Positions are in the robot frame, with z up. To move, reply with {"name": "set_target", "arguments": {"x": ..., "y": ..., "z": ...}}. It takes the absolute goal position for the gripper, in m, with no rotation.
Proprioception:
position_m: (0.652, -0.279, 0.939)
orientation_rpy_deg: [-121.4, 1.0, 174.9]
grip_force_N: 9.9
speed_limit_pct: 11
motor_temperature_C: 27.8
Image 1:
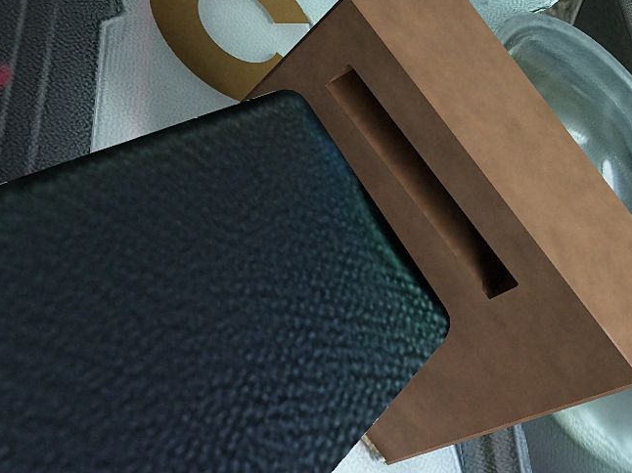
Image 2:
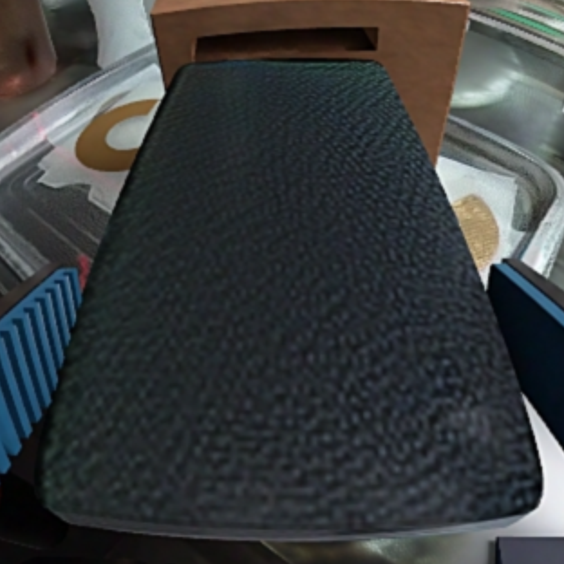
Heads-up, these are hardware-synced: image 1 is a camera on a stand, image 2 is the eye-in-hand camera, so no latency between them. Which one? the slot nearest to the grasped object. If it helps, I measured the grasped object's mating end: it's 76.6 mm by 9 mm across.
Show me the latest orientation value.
[-121.4, 1.0, 174.9]

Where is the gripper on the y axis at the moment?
-0.279 m

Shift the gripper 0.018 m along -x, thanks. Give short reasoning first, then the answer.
Now at (0.652, -0.279, 0.939)
Move by (-0.018, 0.000, 0.000)
x: 0.652 - 0.018 = 0.634
y: -0.279 + 0.000 = -0.279
z: 0.939 + 0.000 = 0.939
Answer: {"name": "set_target", "arguments": {"x": 0.634, "y": -0.279, "z": 0.939}}
